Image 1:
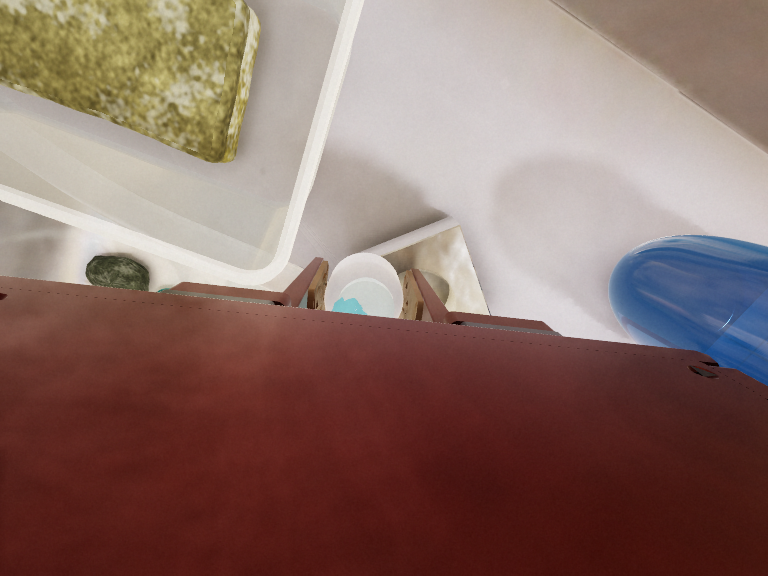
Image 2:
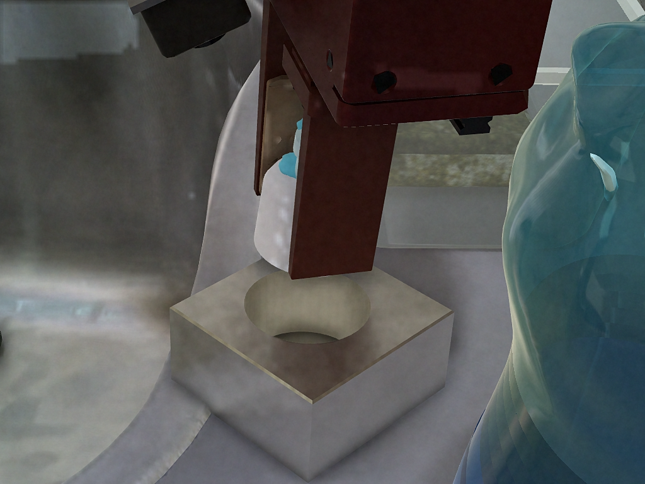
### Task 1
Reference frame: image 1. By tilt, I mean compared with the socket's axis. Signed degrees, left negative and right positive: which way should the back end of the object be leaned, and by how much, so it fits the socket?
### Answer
-4°

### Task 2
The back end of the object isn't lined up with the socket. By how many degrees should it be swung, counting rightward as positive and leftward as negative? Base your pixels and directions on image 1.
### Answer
-4°

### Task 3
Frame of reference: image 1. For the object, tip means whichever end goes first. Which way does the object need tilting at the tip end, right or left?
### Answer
Right

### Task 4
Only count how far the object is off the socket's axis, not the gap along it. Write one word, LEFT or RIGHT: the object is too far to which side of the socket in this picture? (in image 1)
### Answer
LEFT

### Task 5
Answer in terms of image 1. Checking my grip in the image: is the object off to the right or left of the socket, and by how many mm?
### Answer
Left, 24 mm

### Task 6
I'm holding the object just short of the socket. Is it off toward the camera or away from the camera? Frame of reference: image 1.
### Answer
It's off toward the camera.

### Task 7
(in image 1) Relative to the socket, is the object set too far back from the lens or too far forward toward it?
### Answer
Too far forward toward the lens, 9 mm.

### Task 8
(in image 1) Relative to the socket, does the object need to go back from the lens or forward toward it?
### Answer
Back from the lens, 9 mm.

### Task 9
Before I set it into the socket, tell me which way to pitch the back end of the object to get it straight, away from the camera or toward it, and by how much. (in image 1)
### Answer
Away from the camera by 5°

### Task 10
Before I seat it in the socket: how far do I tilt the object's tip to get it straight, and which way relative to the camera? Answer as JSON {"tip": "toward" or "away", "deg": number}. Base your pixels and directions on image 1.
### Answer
{"tip": "toward", "deg": 5}

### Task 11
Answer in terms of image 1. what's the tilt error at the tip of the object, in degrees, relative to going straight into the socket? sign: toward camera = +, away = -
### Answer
-5°
